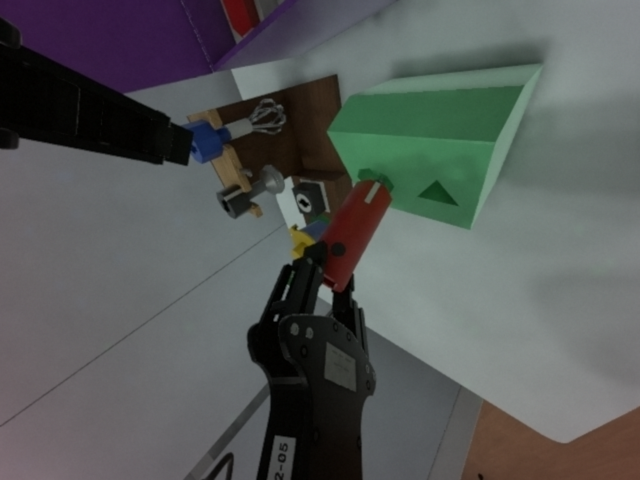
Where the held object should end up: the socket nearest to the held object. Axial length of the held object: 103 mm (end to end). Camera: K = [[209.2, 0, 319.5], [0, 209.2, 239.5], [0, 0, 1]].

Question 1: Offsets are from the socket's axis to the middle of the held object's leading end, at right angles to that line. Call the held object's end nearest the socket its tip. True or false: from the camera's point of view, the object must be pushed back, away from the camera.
True

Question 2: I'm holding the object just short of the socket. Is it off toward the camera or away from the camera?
It's off toward the camera.

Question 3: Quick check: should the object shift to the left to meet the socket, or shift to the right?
It should shift to the left.

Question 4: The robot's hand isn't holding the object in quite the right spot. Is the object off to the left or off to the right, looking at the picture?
It's off to the right.

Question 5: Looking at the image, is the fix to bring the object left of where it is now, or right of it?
The fix is to bring it left.

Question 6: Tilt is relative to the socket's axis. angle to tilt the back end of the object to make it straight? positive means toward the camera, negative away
-14°

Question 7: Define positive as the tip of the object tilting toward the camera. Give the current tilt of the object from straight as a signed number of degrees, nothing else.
-14
